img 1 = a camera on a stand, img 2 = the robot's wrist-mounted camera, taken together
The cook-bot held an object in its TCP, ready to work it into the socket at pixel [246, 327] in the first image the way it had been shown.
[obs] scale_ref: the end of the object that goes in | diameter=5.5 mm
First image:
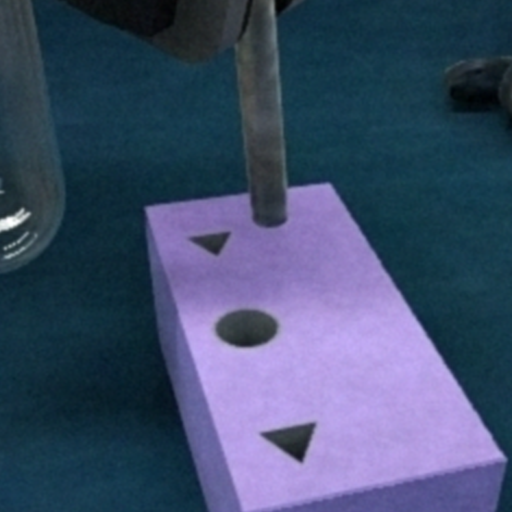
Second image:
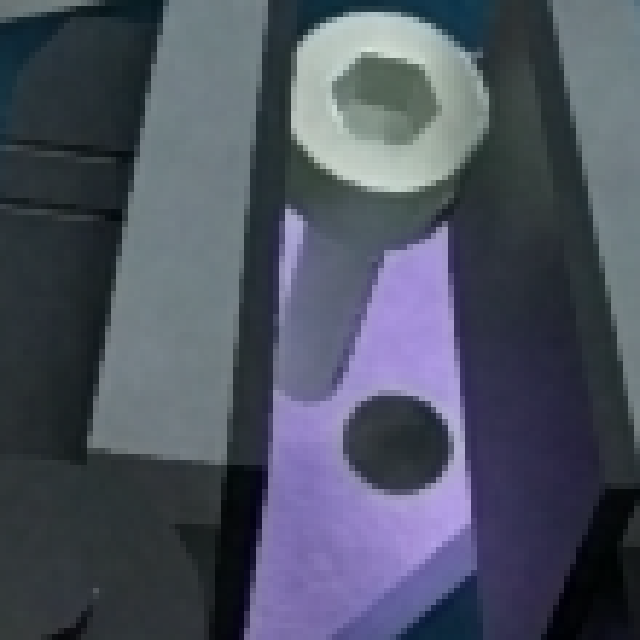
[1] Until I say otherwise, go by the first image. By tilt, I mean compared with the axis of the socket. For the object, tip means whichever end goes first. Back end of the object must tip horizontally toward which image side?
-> Right
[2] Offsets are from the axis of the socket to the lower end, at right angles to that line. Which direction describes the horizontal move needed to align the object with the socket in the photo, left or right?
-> Left
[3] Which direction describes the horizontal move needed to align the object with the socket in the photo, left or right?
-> Left
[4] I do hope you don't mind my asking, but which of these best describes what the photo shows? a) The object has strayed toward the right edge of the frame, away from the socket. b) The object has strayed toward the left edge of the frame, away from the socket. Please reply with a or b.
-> a
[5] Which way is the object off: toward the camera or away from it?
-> Away from the camera, 8.4 mm.
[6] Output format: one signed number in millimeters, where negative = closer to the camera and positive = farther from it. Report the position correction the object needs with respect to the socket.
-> -8.4
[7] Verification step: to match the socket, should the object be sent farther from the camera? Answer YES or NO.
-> NO
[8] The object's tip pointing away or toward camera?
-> toward
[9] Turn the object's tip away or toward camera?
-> away
